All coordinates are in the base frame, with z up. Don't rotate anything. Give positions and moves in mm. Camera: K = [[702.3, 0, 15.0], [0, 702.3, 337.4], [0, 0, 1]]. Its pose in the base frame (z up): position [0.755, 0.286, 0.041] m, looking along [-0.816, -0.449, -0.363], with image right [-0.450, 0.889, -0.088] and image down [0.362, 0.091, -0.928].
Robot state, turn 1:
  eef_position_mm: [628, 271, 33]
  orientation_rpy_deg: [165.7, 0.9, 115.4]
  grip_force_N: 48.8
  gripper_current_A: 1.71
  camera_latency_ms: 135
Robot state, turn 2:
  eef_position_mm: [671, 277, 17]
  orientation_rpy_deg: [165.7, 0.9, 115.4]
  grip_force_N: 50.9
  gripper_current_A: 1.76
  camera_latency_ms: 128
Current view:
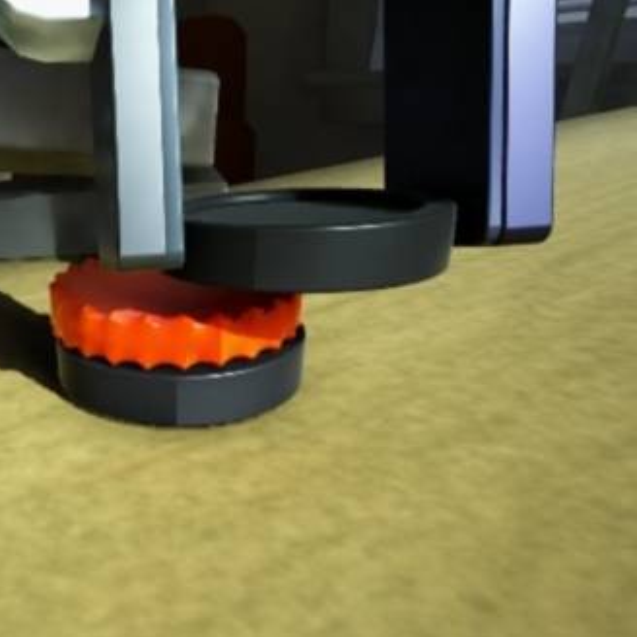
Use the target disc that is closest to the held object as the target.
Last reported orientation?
[165.7, 0.9, 115.4]

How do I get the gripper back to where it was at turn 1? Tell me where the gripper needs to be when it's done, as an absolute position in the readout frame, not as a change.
[628, 271, 33]

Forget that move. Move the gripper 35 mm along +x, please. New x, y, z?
[706, 277, 17]
